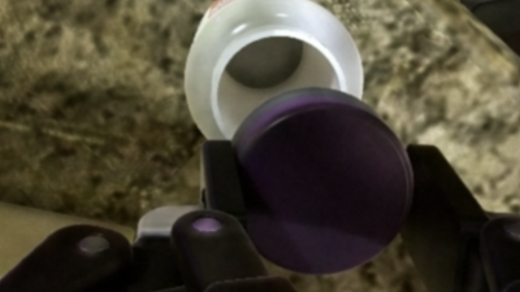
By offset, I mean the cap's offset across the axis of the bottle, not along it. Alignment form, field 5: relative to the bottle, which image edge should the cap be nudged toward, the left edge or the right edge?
Left edge

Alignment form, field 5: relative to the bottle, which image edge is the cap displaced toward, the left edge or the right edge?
Right edge

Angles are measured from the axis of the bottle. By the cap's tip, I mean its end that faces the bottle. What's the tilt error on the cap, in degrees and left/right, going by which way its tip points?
4° left

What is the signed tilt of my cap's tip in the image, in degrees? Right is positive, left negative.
-4°

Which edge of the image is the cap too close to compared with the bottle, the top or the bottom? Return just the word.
bottom

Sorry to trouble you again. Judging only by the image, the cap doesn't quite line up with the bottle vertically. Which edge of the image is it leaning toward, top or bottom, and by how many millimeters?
Bottom, 13.3 mm

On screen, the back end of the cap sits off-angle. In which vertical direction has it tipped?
Down

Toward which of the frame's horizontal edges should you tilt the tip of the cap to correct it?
Toward the bottom edge

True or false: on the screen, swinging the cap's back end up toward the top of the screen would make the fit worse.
False
